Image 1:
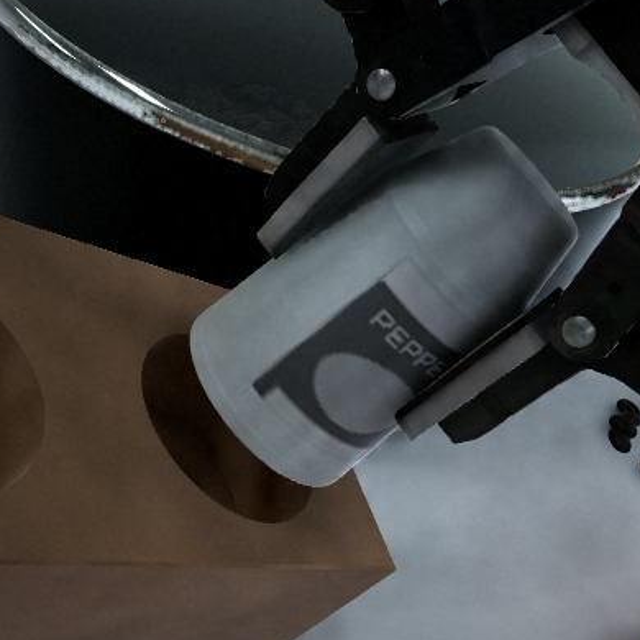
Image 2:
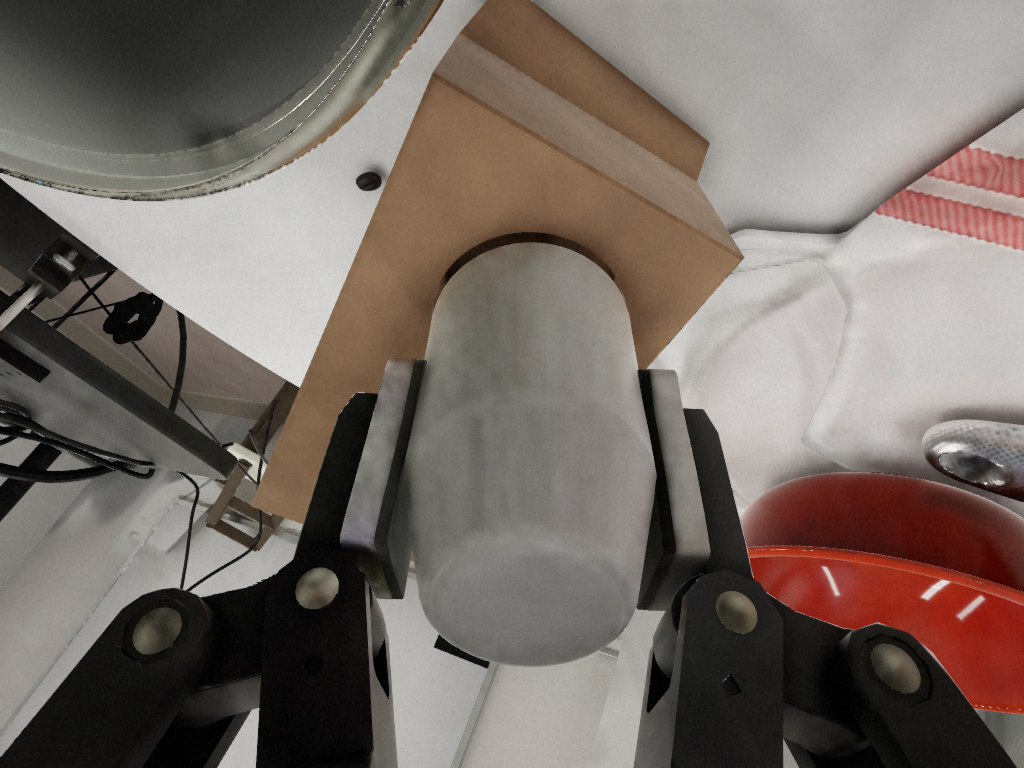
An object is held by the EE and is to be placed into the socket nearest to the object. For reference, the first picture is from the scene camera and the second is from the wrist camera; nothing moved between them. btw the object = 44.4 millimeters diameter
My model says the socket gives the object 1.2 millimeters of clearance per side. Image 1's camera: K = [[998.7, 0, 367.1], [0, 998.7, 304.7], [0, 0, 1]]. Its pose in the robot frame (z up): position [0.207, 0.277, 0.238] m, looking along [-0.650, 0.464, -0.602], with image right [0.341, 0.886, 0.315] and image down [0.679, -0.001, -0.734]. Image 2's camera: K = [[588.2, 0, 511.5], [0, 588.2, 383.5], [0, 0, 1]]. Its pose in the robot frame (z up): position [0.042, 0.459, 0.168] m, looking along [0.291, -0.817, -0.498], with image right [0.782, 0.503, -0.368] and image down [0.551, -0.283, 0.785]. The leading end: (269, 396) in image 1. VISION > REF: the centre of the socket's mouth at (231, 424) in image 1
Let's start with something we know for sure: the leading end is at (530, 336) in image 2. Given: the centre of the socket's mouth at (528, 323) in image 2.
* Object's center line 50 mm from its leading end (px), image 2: (528, 494)
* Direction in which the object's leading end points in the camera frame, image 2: [0.03, -0.55, 0.83]
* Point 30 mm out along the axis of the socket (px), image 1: (331, 341)
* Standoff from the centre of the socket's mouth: 9.6 mm
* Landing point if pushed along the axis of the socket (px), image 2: (530, 314)
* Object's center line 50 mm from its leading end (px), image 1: (451, 247)
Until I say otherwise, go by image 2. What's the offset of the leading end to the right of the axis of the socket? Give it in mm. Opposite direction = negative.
+0.4
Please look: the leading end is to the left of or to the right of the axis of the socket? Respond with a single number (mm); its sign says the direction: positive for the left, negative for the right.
-0.4
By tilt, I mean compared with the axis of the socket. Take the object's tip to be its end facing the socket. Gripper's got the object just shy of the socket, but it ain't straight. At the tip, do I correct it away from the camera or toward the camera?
Toward
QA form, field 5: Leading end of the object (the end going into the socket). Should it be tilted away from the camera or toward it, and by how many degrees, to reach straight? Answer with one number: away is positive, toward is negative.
-5°
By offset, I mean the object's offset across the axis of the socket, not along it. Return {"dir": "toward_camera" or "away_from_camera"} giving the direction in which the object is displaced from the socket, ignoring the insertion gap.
{"dir": "toward_camera"}
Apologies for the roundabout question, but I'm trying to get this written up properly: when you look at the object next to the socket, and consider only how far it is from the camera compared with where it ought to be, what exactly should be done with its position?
Move it farther from the camera
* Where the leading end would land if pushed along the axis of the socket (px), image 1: (238, 422)
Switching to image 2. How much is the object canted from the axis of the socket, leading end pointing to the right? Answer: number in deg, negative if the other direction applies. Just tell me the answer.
0
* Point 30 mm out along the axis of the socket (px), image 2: (527, 404)
